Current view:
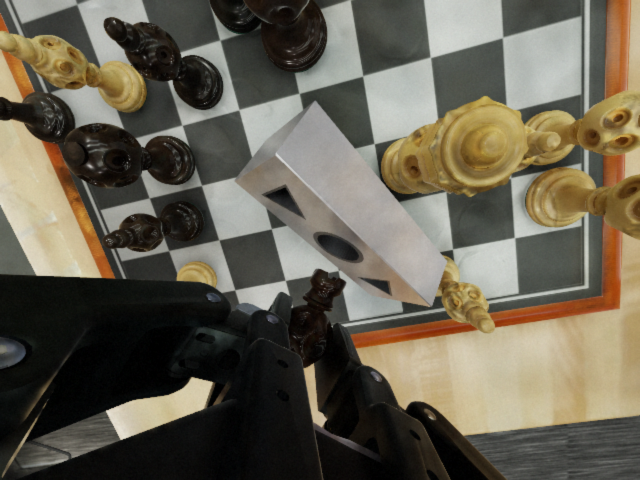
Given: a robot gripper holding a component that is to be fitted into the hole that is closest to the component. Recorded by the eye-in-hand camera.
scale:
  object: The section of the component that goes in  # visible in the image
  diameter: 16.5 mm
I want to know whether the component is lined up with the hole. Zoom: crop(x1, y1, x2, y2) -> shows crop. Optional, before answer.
crop(240, 210, 400, 370)
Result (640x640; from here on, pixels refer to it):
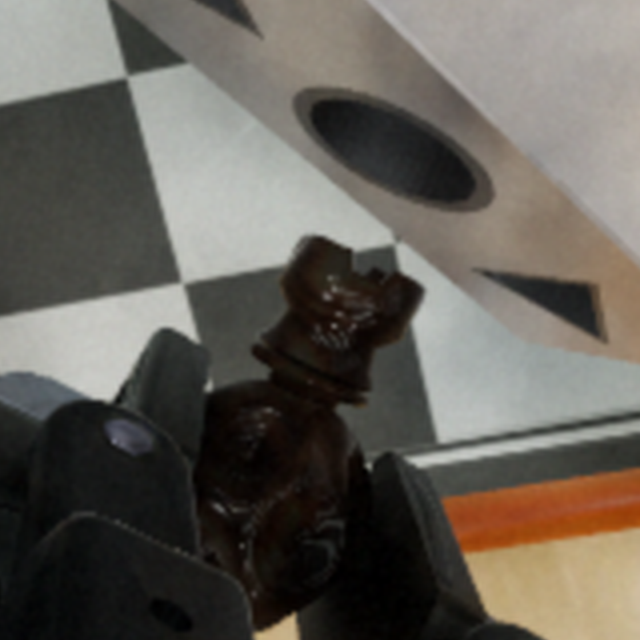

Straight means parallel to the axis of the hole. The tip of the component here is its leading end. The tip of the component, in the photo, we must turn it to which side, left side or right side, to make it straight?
right

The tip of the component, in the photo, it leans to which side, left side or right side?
left

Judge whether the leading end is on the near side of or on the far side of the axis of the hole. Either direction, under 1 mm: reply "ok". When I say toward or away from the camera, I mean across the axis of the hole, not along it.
Far side

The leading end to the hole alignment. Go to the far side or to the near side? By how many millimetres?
Near side, 2.3 mm

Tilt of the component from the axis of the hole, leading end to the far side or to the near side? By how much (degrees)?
Near side, 11°

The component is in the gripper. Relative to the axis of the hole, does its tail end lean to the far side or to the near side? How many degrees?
Far side, 11°
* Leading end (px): (365, 258)
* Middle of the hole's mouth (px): (391, 152)
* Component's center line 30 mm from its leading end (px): (256, 499)
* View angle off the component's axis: 85°
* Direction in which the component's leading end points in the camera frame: [0.42, -0.89, 0.18]
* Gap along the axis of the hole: 12.6 mm
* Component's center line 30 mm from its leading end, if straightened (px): (242, 496)
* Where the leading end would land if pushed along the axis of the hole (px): (410, 170)
